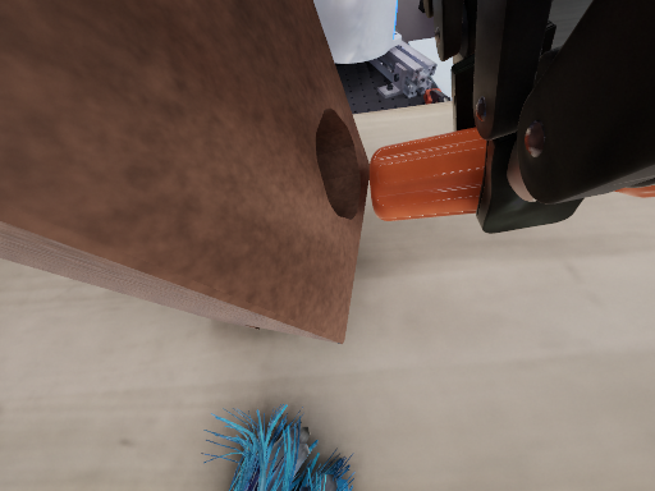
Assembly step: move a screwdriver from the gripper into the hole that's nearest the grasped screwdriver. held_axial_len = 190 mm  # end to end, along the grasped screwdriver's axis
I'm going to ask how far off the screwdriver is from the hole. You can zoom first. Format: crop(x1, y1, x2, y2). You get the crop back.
crop(250, 80, 460, 290)
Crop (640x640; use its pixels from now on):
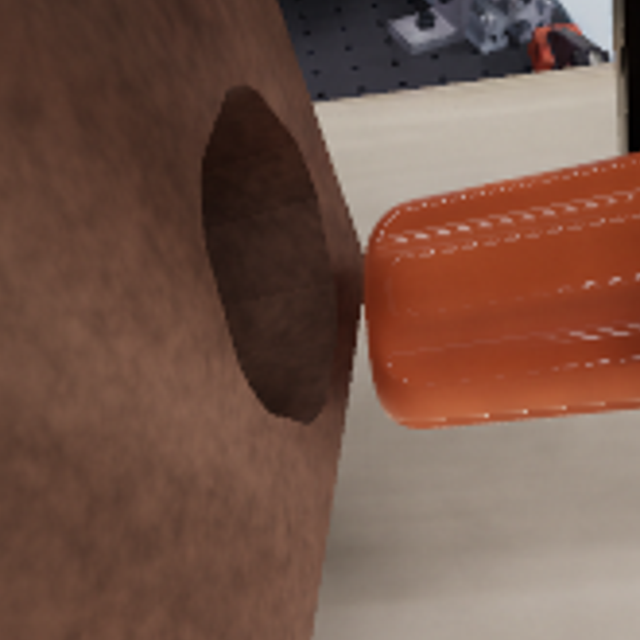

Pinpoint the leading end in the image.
(372, 327)

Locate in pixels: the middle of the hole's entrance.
(284, 268)

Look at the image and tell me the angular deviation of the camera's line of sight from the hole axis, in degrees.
69

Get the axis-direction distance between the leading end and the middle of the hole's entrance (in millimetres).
3.9

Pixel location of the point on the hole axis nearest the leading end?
(317, 260)

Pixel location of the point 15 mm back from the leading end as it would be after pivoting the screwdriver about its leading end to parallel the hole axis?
(490, 306)

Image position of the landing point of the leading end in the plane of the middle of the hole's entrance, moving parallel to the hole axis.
(344, 332)

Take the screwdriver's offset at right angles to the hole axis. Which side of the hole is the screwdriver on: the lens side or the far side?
the far side

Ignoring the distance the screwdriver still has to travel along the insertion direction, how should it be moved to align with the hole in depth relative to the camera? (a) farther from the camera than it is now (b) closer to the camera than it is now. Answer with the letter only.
b

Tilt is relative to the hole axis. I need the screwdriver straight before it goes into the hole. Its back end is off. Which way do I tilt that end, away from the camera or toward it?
Toward the camera.

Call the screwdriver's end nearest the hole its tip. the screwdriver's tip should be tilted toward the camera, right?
no

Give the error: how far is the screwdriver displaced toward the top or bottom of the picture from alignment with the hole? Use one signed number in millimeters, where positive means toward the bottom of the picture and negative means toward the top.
+8.8 mm

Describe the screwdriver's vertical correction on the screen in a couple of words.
Move it up
